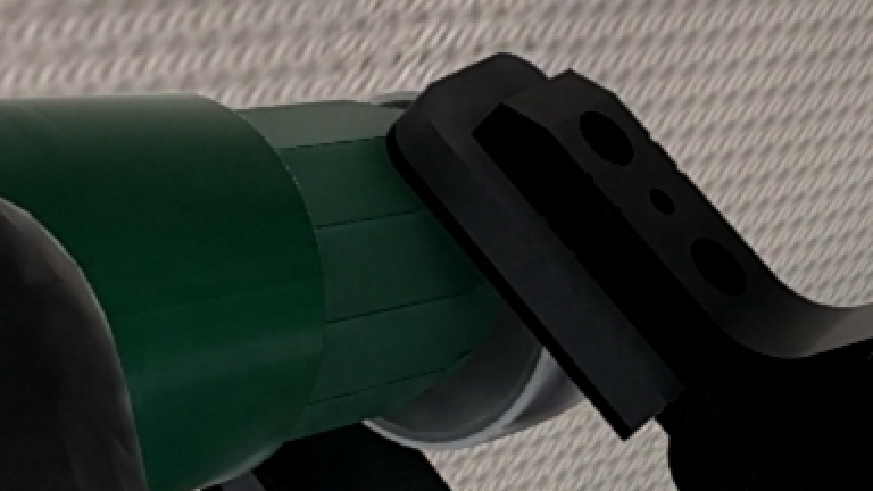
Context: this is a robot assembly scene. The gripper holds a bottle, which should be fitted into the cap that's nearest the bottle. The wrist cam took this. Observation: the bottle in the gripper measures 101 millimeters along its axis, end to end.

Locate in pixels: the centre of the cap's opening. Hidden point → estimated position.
(413,270)
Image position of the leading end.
(398,246)
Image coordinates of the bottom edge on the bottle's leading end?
(425,388)
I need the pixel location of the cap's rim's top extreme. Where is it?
(382,112)
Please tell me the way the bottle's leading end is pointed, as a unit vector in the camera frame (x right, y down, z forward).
[0.67, 0.00, 0.74]
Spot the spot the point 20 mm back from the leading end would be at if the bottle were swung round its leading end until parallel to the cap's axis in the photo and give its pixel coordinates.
(267,270)
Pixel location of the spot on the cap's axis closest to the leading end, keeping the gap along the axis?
(402,272)
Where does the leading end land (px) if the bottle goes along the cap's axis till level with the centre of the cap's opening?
(408,244)
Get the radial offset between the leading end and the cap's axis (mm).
2.8
